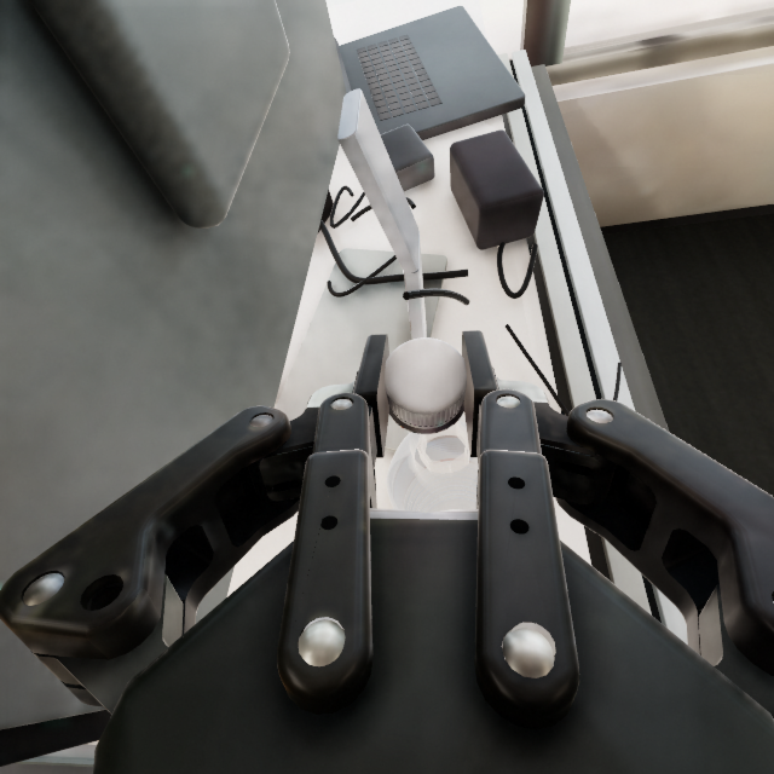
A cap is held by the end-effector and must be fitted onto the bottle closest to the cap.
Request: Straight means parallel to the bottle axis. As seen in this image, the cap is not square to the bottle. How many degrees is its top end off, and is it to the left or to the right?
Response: 4 degrees, to the right
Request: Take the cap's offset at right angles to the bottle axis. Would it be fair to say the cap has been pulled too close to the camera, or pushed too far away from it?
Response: pushed
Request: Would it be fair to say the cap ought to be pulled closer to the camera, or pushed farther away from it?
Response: pulled
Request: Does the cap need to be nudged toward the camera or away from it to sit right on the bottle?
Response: Toward it
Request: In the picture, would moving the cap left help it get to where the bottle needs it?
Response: No
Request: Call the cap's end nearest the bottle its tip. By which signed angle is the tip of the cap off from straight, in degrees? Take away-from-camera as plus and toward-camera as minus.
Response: +6°
